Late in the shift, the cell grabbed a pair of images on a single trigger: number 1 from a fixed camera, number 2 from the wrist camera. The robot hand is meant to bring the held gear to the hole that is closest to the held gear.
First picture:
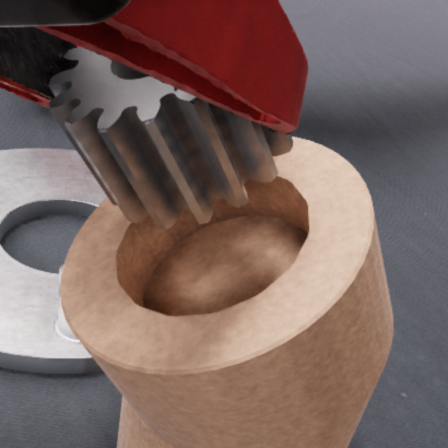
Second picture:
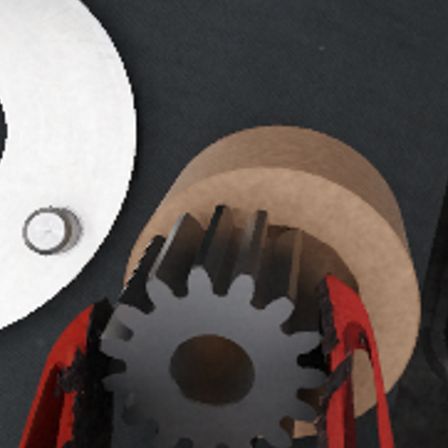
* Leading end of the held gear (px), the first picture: (199, 156)
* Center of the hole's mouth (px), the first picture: (210, 236)
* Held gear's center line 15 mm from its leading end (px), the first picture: (171, 99)
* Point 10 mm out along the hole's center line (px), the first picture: (195, 201)
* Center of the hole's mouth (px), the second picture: (269, 310)
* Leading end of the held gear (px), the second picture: (233, 293)
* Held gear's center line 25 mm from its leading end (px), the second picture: (212, 369)
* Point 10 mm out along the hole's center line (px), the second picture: (265, 334)
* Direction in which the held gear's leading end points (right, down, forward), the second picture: [0.08, -0.27, 0.96]
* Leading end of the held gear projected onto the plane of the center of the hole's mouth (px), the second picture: (240, 267)
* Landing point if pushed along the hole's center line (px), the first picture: (216, 196)
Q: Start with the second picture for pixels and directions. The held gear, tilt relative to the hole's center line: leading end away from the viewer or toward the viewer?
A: Toward
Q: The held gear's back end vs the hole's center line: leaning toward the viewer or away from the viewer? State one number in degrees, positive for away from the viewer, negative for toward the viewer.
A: 3
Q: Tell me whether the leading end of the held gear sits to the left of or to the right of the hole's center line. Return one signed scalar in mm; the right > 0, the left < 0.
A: -8.9
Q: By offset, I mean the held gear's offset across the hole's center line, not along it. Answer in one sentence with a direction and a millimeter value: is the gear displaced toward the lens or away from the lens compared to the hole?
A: It is displaced 9.0 mm toward the lens.
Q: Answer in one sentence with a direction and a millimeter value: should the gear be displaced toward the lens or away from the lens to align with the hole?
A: It should be displaced 9.0 mm away from the lens.
